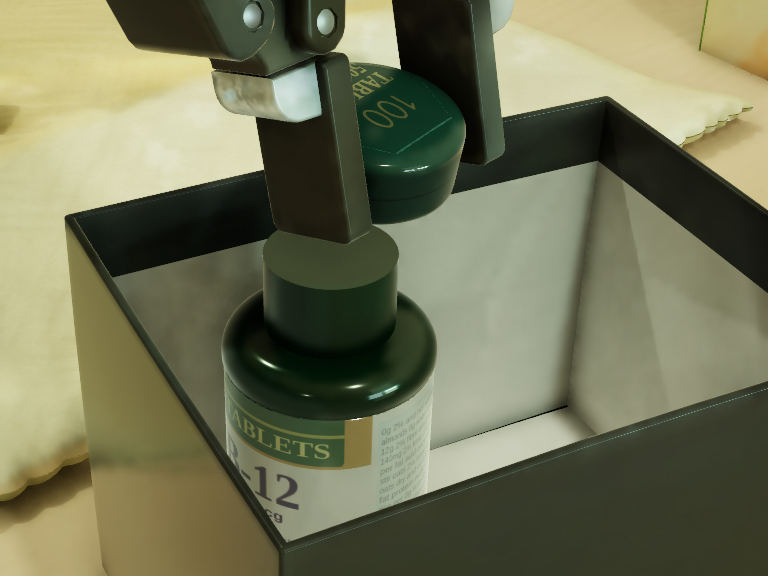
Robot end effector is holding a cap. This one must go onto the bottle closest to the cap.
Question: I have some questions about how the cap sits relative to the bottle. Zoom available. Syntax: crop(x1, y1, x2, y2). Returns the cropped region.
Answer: crop(180, 60, 570, 450)
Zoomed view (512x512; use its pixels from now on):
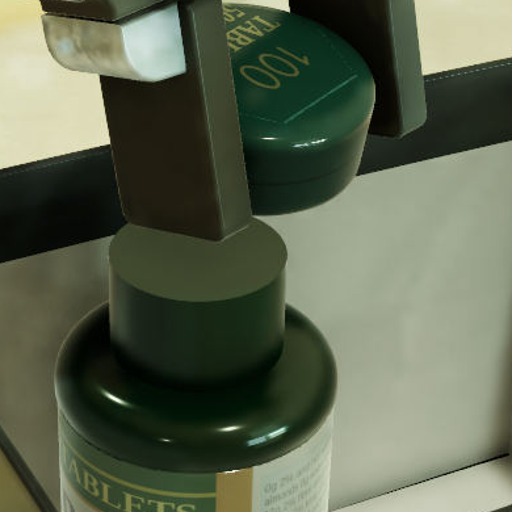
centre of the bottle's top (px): (198, 251)
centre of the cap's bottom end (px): (241, 143)
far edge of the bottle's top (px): (199, 205)
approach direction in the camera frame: [-0.03, 0.83, 0.56]
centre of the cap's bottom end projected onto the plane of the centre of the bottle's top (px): (238, 264)

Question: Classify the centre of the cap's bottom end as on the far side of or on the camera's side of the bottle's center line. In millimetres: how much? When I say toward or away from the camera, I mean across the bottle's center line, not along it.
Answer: camera's side, 4 mm

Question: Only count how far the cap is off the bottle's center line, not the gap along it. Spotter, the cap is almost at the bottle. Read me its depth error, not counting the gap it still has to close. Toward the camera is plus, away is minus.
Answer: +4 mm

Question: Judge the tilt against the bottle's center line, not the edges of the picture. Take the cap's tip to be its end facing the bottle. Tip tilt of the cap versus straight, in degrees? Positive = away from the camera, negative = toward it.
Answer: +7°

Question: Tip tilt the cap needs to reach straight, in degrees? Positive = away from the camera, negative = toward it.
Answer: -7°

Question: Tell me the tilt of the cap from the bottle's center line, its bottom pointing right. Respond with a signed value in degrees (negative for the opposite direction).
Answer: -7

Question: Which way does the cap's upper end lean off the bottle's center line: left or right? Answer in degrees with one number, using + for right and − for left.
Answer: 7
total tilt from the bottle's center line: 9°
